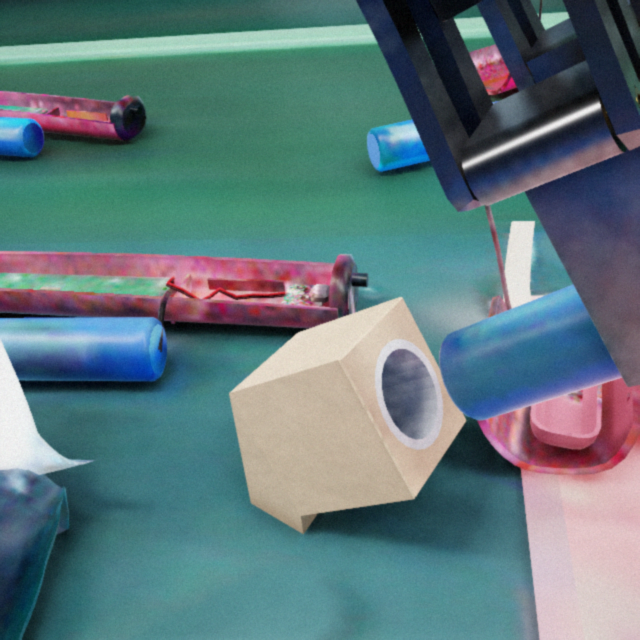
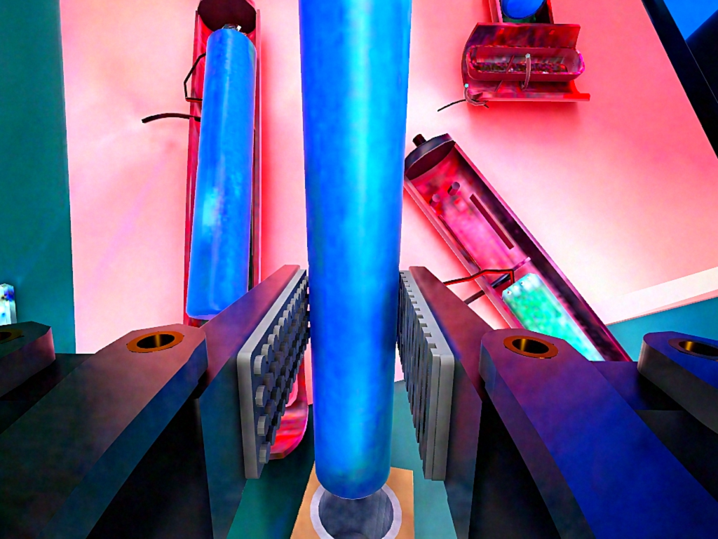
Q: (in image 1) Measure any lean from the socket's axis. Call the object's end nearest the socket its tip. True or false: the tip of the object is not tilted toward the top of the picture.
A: True

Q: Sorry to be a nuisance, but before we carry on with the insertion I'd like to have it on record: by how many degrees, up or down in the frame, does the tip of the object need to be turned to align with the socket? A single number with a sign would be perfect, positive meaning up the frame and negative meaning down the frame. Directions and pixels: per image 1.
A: +5°

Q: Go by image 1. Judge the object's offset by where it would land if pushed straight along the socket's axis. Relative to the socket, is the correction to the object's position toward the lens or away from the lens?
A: Toward the lens

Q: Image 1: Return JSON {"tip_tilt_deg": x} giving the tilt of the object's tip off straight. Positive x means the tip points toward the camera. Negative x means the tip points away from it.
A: {"tip_tilt_deg": 3}

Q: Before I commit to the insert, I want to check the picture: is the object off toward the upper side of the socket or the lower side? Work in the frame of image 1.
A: It's off toward the upper side in the picture.
